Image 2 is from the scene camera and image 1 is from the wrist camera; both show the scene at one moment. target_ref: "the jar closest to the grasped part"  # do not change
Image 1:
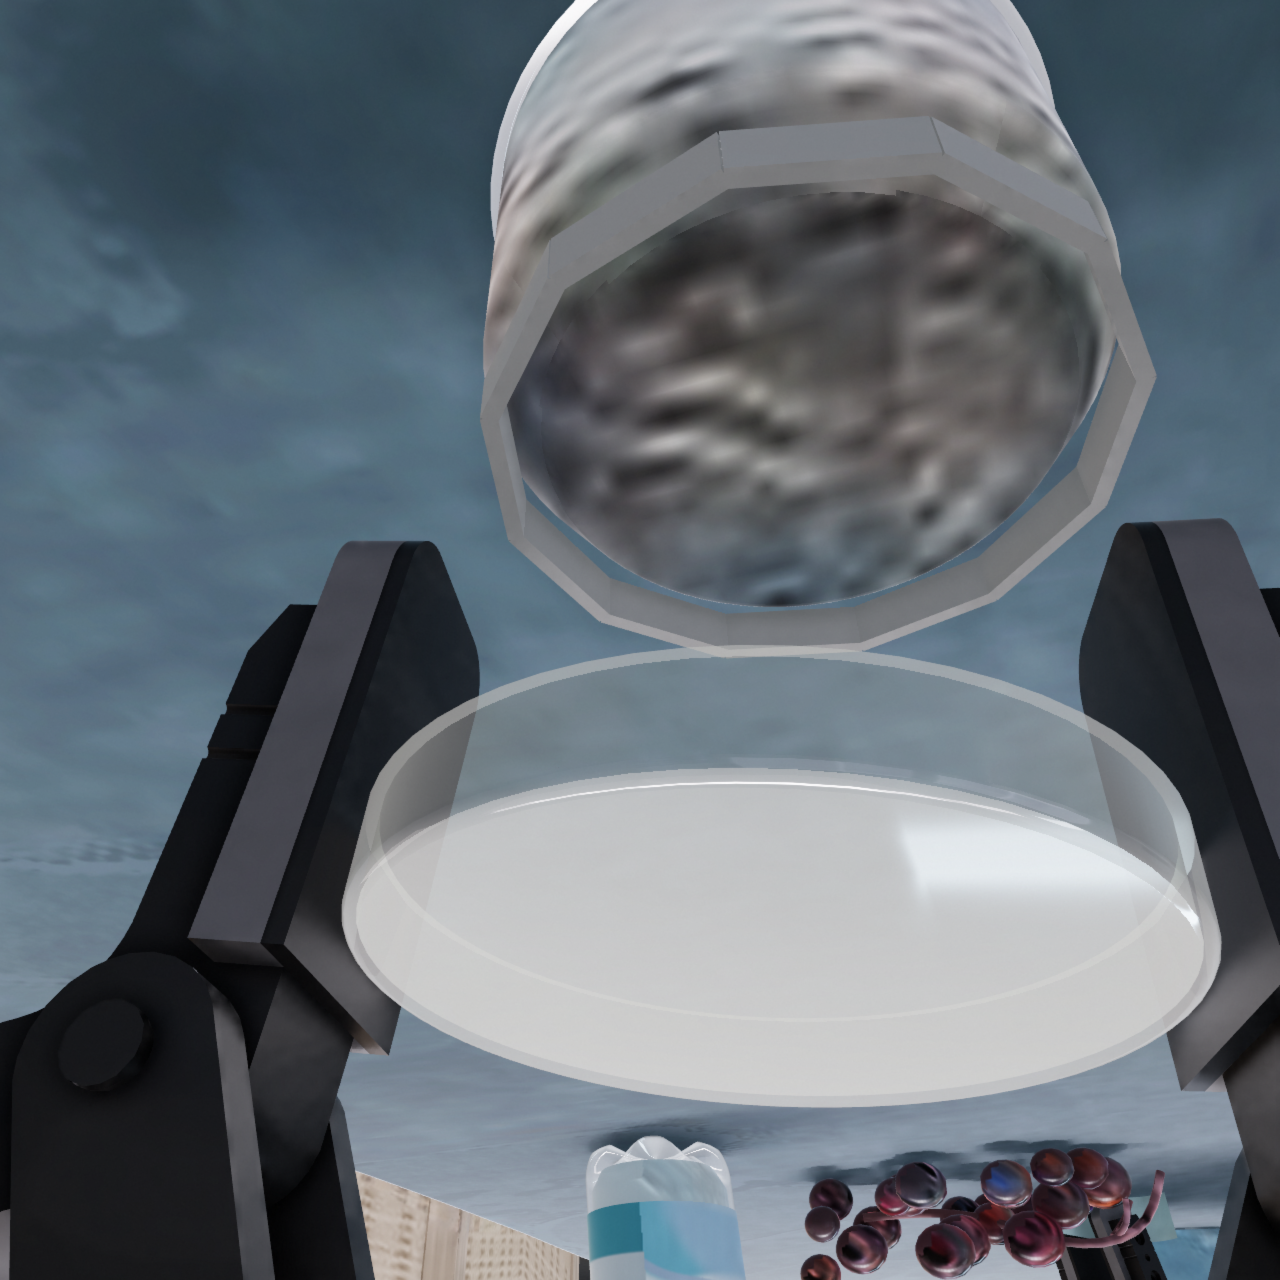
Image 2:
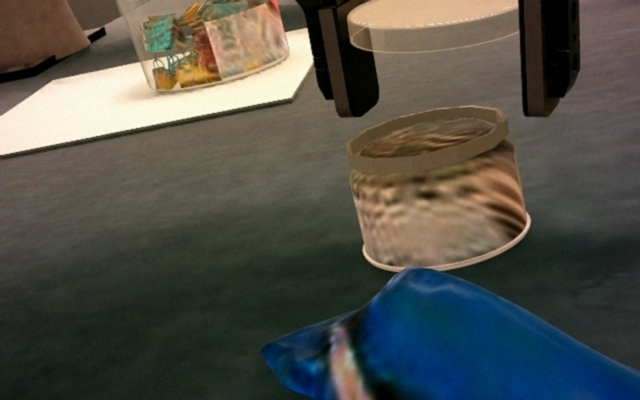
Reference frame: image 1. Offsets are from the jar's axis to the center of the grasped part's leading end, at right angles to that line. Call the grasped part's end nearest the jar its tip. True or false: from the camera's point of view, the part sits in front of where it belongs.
False

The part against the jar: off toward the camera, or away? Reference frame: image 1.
away

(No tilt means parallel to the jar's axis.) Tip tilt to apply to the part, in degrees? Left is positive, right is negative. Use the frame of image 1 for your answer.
+5°

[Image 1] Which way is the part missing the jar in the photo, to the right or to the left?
It's missing it to the left.
